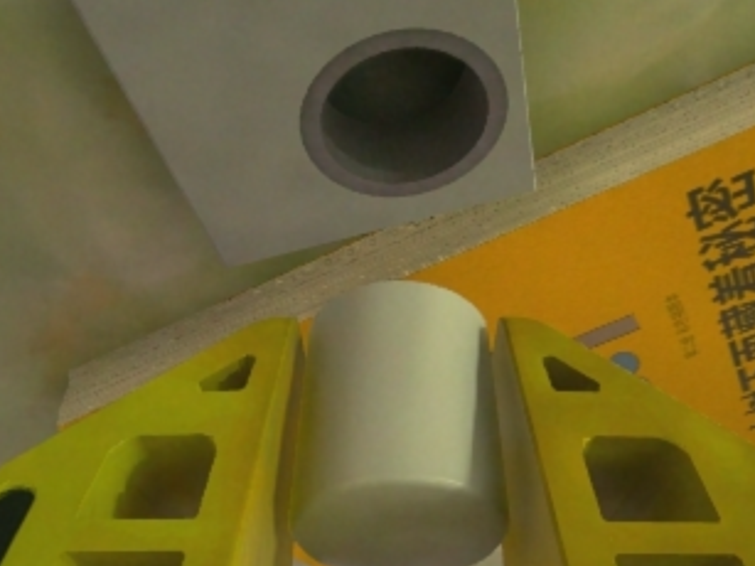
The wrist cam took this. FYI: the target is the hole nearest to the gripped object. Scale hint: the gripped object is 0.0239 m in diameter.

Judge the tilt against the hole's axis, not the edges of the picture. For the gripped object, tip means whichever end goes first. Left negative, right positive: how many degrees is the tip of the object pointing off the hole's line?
8°
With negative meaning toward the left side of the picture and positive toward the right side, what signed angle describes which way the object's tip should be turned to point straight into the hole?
-8°
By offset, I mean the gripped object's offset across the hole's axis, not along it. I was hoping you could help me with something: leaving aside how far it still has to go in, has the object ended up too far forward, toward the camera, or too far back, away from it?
back
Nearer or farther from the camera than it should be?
farther
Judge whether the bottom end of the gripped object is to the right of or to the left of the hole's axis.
left
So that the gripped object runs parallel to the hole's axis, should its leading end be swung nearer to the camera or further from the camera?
nearer
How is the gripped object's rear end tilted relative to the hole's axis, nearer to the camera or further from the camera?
nearer
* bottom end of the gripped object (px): (398, 341)
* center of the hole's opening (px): (405, 120)
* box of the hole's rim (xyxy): [320, 47, 488, 183]
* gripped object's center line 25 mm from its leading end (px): (399, 528)
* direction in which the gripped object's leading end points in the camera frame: [0.00, -0.66, 0.75]
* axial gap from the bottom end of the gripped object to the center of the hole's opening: 29.6 mm
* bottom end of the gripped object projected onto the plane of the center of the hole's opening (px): (371, 190)
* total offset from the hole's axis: 14.7 mm
